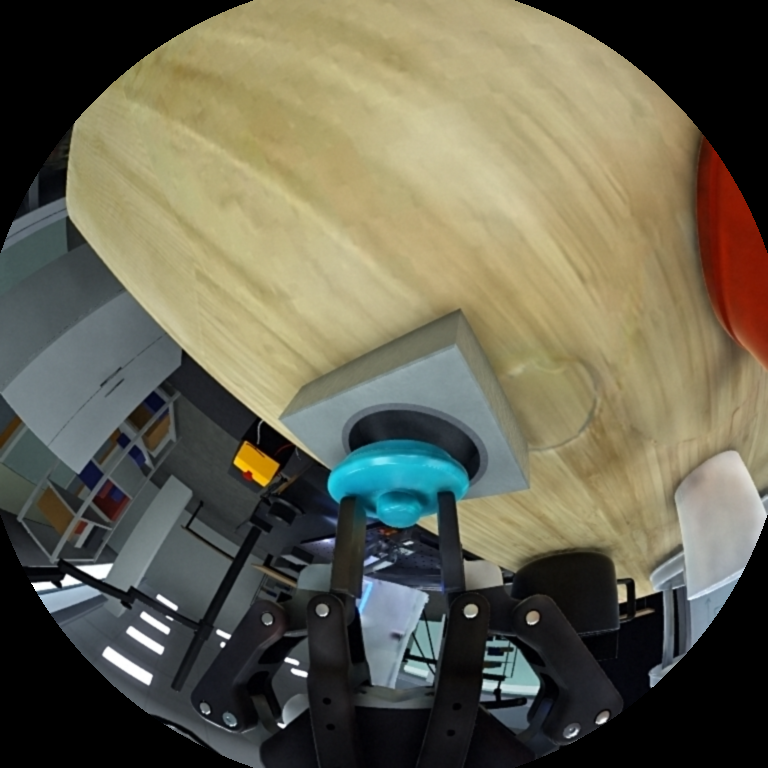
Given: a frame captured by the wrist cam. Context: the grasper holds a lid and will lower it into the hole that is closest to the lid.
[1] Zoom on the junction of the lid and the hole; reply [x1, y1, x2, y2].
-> [280, 340, 550, 610]
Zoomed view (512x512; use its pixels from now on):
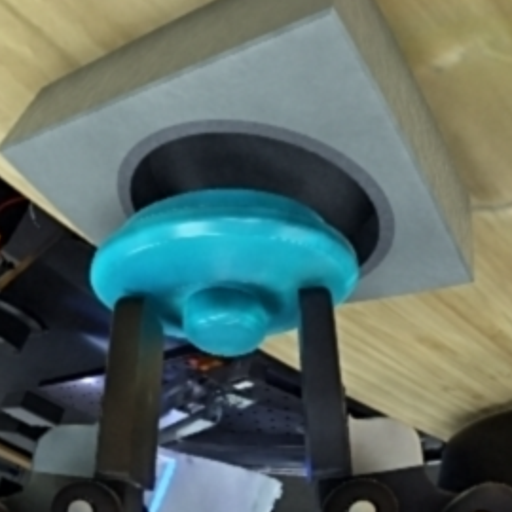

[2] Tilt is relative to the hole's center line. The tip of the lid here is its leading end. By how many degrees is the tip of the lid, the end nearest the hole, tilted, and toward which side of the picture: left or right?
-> 16° to the left

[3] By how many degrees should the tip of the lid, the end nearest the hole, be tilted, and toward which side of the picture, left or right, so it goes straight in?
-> 16° to the right

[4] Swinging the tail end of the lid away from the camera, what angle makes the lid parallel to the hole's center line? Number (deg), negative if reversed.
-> 0

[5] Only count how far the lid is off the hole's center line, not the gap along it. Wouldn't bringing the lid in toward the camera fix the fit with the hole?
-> Yes

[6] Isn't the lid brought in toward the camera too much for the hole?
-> No

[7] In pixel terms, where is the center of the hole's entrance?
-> (250, 224)

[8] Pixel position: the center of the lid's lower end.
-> (223, 250)

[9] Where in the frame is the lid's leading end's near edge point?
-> (240, 185)

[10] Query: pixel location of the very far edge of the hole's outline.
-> (230, 282)

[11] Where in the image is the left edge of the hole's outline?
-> (128, 187)

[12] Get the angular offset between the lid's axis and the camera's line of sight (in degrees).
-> 60

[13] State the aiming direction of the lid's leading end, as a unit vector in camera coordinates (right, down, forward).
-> [0.02, -0.66, 0.75]

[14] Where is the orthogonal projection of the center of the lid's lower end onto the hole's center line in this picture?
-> (243, 248)

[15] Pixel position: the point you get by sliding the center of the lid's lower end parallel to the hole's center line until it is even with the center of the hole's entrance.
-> (230, 226)
